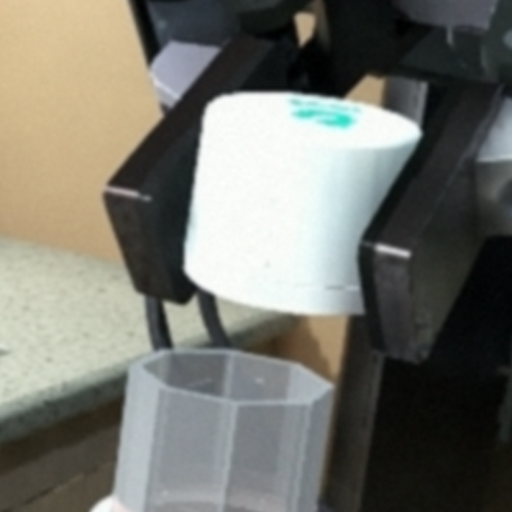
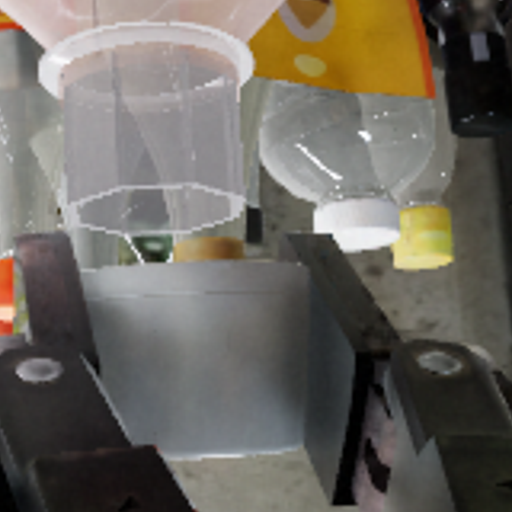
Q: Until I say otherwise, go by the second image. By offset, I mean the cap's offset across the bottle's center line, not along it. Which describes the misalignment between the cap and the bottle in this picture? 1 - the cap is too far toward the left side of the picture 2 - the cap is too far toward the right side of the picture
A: 2
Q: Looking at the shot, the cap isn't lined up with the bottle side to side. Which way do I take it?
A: Left
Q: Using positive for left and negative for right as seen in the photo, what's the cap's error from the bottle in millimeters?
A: -3.8 mm
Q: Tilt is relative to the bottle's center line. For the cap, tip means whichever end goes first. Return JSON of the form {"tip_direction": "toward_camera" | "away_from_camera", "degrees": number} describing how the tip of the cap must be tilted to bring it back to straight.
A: {"tip_direction": "away_from_camera", "degrees": 8}
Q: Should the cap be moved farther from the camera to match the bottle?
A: Yes
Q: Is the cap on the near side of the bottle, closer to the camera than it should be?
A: Yes
